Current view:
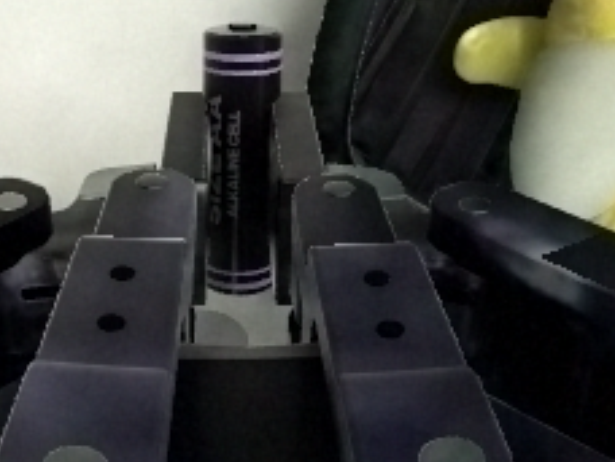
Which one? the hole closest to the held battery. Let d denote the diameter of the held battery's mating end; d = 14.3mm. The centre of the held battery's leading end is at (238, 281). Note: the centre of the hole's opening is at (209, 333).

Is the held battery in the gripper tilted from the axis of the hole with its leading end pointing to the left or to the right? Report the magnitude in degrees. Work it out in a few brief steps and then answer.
Leading end at (238, 281)
50 mm back along its center line: (241, 25)
If it were straight, that would be at (300, 41)
The difference has a component of 61.5 px to the left
At about 5.74 px/mm, that's 61.5 / 5.74 = 10.7 mm
Its rear end leans asin(10.7 / 50) = 12° that way, so its leading end points to the right
Answer: Right, 12 degrees

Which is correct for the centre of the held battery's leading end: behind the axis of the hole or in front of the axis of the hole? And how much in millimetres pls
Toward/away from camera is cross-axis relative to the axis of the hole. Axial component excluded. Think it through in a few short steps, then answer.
Leading end at (238, 281), hole at (209, 333)
Gap along the axis ≈ 10.3 mm
Pushed straight in, it lands at (227, 321)
Its miss has a component of 15.8 px away from the viewer
Scale that way ≈ 3.05 px/mm
Offset = 15.8 / 3.05 = 5.2 mm
Answer: Behind, 5.2 mm

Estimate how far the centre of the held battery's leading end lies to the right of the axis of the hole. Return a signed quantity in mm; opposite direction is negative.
2.8

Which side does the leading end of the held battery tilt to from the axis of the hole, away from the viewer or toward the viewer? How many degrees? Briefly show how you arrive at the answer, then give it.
If it were straight, the held battery would be seen about 56° from end-on
It's seen about 64° from end-on
Its rear end leans 64 - 56 = 8° away from the viewer, so its leading end points toward the viewer
Answer: Toward, 8 degrees
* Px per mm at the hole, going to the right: 5.2
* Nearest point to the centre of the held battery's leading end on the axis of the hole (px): (220, 292)
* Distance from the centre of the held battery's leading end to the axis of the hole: 5.9 mm
